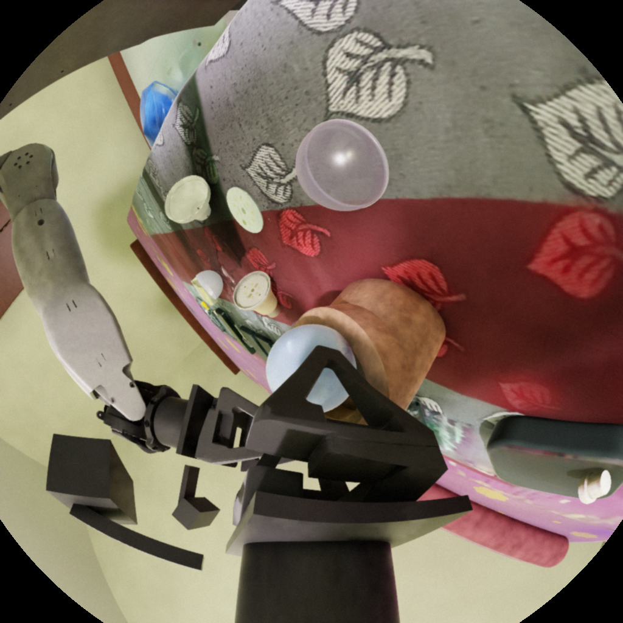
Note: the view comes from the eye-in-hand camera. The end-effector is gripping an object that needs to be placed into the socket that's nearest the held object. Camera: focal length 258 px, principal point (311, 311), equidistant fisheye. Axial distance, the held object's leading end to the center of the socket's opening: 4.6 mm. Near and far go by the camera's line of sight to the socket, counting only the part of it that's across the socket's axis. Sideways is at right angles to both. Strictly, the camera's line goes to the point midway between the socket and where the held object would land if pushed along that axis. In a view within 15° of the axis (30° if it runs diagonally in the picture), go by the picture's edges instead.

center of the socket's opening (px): (328, 381)
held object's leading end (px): (324, 365)
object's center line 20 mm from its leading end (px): (302, 371)
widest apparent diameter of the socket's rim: 82 px
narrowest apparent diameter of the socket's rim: 51 px
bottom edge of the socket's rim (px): (342, 420)
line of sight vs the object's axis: 47°
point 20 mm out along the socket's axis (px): (306, 389)
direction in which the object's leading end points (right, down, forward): [0.73, -0.08, 0.68]
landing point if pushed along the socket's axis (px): (329, 363)
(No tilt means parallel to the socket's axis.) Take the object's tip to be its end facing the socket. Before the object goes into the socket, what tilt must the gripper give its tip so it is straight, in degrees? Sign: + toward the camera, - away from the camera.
+6°
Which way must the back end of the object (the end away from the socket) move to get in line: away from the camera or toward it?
Away from the camera
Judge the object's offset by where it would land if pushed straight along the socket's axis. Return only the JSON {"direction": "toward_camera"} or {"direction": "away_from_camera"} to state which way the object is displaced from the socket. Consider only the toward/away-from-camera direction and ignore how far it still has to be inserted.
{"direction": "toward_camera"}
